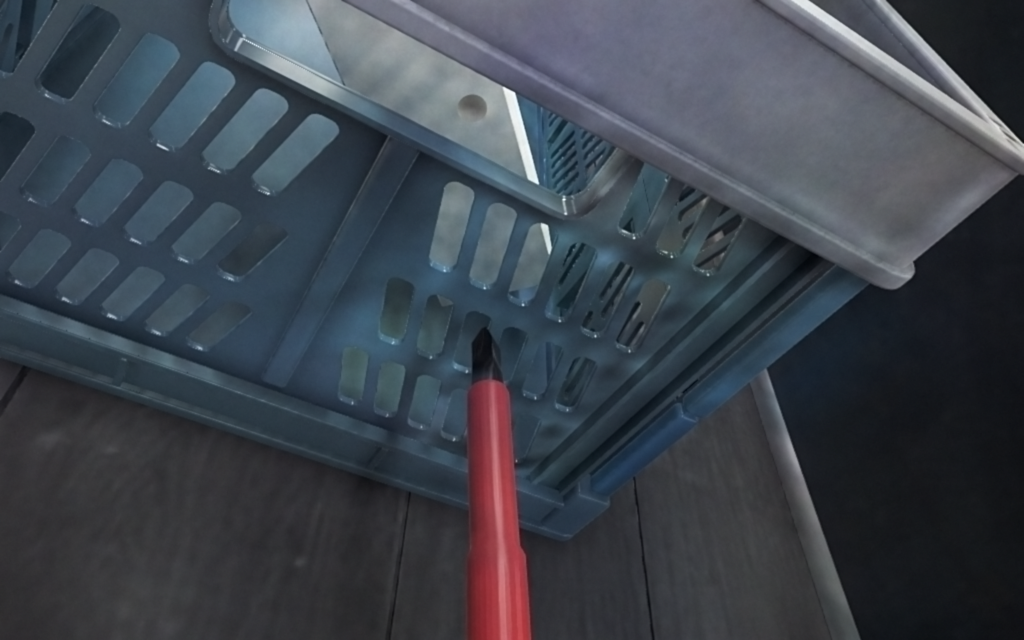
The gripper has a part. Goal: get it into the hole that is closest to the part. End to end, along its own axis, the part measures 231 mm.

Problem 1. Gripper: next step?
Move the part 2 mm away from the camera. Then guide it straight in.
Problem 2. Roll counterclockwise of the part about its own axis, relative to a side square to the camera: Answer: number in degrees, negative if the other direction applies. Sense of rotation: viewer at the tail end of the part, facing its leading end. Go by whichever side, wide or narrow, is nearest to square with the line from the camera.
21
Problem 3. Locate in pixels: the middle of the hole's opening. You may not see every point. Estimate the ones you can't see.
(472, 108)
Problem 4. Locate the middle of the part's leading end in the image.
(485, 328)
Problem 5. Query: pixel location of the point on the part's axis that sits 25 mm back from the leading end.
(489, 437)
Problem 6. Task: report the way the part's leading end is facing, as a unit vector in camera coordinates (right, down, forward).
[-0.06, -0.72, 0.69]
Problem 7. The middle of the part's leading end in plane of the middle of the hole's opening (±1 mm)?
No
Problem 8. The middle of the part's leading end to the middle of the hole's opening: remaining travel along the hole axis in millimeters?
84 mm
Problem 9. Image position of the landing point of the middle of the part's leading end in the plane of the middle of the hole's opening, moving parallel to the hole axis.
(471, 101)
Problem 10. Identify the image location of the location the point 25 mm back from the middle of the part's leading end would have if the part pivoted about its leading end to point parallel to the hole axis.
(491, 437)
